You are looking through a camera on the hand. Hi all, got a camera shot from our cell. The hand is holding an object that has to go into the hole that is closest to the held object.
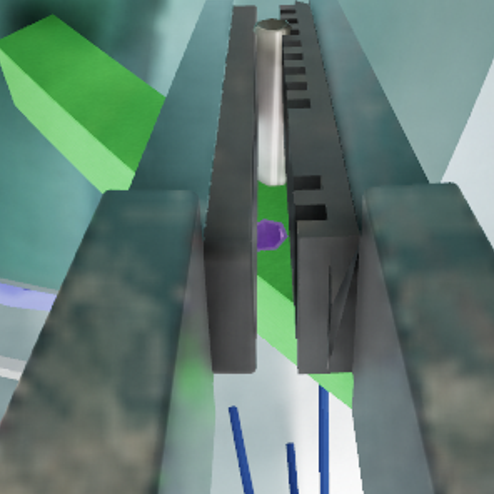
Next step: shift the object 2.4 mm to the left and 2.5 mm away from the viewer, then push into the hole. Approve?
Not yet. Tilt the object's rear end 6° to the left and 9° toward the viewer, pivoting on its leading end. Then make that move, and guide it straight in.
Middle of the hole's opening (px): (265, 235)
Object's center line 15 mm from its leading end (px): (273, 71)
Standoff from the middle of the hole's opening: 13.2 mm
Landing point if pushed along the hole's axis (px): (284, 245)
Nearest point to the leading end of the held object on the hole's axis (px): (253, 167)
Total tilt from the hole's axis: 11°
